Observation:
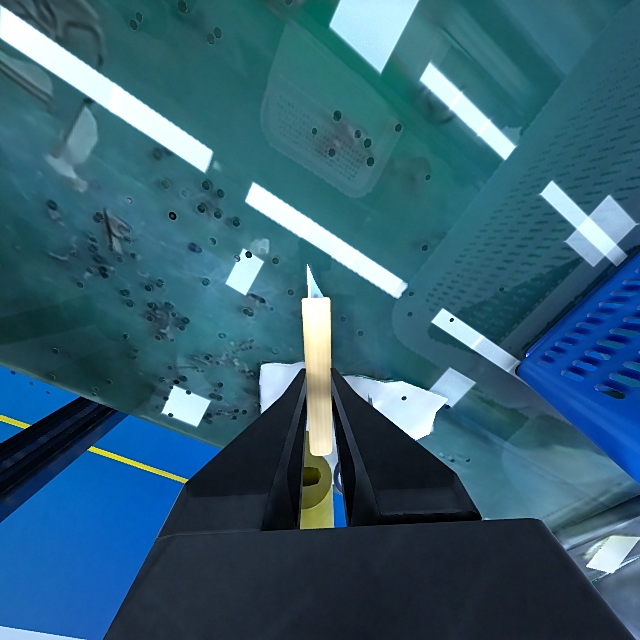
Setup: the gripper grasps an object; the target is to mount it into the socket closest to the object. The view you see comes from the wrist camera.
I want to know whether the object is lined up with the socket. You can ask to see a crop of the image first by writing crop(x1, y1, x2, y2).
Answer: crop(260, 390, 410, 540)
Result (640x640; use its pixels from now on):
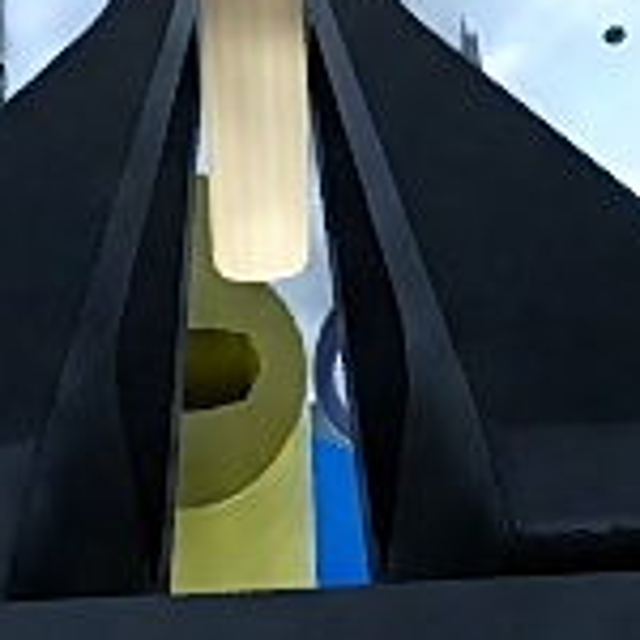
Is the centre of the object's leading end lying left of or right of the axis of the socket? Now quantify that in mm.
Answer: Right, 12 mm
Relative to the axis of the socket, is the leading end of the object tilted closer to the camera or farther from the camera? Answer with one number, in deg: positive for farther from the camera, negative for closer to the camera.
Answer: -5
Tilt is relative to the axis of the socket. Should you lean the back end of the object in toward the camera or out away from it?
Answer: toward
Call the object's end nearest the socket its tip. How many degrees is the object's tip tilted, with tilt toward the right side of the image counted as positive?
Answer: -2°
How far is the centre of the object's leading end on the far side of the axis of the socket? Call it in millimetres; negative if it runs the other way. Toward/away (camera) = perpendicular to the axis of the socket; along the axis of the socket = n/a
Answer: 2
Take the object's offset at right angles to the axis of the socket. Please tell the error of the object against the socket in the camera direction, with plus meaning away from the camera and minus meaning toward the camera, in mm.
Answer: +2 mm
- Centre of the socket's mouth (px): (195, 368)
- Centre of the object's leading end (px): (261, 265)
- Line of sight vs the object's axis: 41°
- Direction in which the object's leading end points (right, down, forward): [0.03, 0.97, 0.23]
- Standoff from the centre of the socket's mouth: 17 mm
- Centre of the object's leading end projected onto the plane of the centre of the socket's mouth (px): (265, 342)
